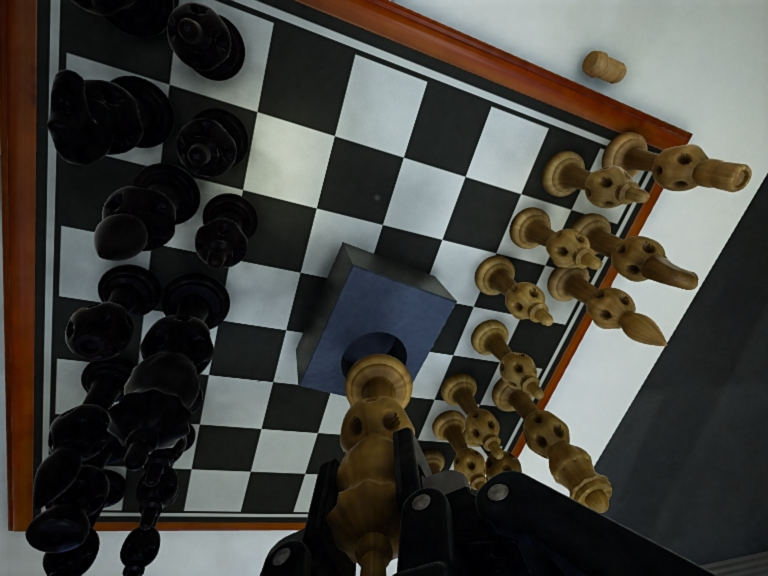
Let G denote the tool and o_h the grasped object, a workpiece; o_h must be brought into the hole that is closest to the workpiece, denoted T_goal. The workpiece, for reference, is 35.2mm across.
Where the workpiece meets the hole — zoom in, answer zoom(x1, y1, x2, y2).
zoom(180, 146, 610, 576)
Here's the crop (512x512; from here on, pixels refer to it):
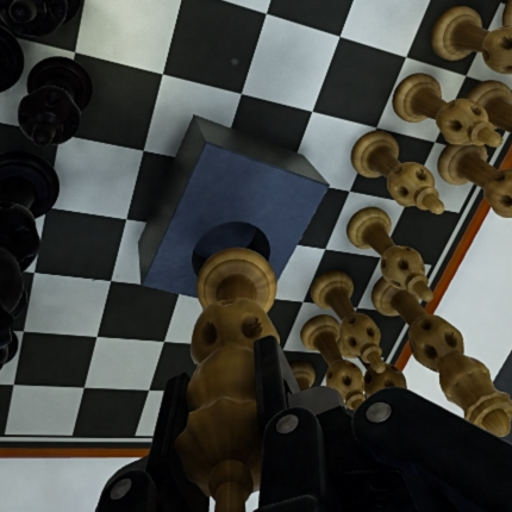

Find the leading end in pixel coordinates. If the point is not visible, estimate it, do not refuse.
x=236, y=283

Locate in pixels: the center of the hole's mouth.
x=231, y=256

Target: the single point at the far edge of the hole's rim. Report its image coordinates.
x=242, y=286

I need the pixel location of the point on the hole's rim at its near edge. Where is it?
x=220, y=224

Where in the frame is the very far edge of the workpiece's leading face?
x=247, y=318

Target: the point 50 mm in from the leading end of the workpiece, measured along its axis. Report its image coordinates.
x=235, y=344

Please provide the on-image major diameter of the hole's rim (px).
80 px

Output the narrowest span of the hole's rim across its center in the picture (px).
65 px

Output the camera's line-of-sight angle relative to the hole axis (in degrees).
36.0°

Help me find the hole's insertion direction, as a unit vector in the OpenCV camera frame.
[-0.22, -0.40, 0.89]

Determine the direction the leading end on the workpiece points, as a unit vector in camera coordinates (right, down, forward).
[0.00, -0.19, 0.98]

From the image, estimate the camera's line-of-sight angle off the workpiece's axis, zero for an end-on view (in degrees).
23.8°

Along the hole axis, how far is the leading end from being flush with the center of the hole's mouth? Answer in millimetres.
20.0 mm

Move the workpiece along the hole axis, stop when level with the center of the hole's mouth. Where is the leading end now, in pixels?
x=227, y=258

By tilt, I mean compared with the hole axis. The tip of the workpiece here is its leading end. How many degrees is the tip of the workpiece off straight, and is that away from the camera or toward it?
16.7°, away from the camera

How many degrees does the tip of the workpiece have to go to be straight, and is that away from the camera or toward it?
16.7°, toward the camera

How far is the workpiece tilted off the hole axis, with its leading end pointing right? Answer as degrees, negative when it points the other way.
8.1

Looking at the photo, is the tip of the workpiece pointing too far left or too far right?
It's pointing too far right.
